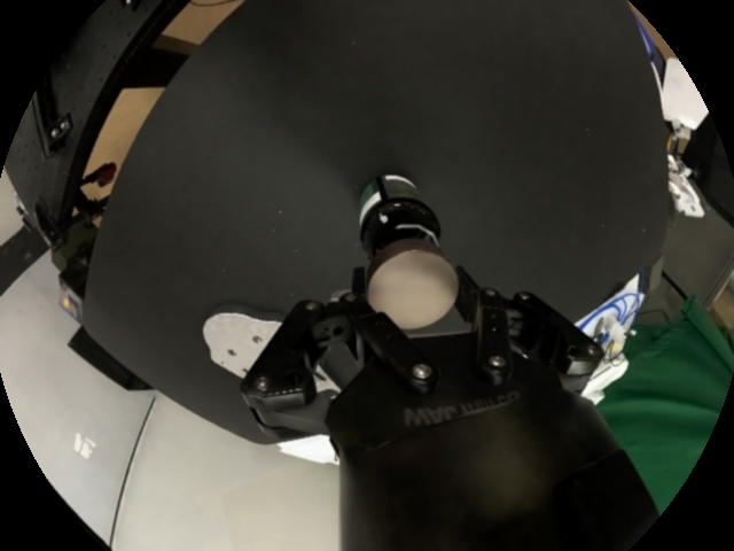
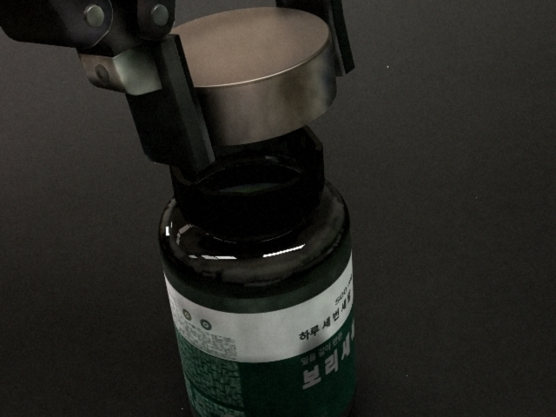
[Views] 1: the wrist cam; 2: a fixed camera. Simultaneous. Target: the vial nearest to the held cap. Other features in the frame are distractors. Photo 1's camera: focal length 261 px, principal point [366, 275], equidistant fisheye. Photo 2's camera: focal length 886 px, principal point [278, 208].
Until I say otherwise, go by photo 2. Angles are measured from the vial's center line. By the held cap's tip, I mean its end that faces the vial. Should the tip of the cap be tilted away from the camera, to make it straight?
Yes
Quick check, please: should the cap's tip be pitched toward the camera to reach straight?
No
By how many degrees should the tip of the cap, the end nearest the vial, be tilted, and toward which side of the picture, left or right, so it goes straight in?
4° to the left
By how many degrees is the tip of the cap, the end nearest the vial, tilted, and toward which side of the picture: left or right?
4° to the right
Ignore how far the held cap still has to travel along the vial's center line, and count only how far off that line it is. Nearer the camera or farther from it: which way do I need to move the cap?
Farther from it.
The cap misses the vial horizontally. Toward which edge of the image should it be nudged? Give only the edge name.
left
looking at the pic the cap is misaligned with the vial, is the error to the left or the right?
to the right
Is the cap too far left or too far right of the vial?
right
